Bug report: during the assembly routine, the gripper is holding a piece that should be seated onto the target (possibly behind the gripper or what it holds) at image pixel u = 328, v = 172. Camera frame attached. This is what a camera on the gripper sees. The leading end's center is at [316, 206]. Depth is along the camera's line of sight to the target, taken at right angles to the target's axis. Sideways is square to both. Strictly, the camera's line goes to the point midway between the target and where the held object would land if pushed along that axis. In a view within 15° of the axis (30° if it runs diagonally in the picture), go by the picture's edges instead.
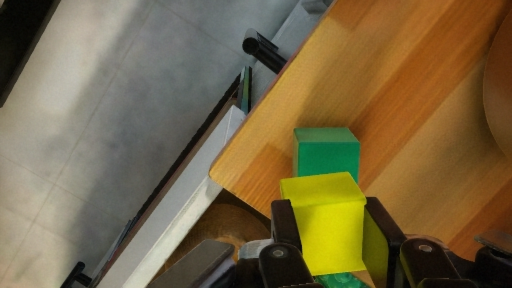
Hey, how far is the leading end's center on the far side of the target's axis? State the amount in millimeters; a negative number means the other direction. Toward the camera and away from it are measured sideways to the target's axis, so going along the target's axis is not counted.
2.2

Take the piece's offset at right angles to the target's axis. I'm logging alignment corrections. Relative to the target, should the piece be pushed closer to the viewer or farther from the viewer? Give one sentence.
It should be pushed closer to the viewer.

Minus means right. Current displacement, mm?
10.8 mm

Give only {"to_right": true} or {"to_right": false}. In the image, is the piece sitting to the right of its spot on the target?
{"to_right": false}

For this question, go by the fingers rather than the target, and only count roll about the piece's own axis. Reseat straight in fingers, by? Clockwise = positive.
+5°

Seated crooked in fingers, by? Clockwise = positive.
-5°

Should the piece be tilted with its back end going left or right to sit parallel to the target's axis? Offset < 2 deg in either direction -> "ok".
ok

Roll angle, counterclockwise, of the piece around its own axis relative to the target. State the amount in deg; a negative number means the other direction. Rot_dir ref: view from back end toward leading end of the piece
6

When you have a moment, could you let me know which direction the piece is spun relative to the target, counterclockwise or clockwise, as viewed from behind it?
Counterclockwise

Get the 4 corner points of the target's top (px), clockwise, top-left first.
[299, 143], [360, 142], [357, 199], [297, 200]

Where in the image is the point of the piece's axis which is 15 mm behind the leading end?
[322, 222]

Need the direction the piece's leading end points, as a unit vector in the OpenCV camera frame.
[-0.02, -0.28, 0.96]

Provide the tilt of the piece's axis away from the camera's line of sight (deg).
26 deg

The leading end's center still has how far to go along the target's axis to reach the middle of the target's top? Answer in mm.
25.6 mm

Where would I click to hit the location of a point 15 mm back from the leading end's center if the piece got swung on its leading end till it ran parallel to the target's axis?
[321, 222]

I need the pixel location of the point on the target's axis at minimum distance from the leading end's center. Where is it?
[338, 193]

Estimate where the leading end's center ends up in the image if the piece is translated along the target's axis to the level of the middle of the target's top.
[309, 184]
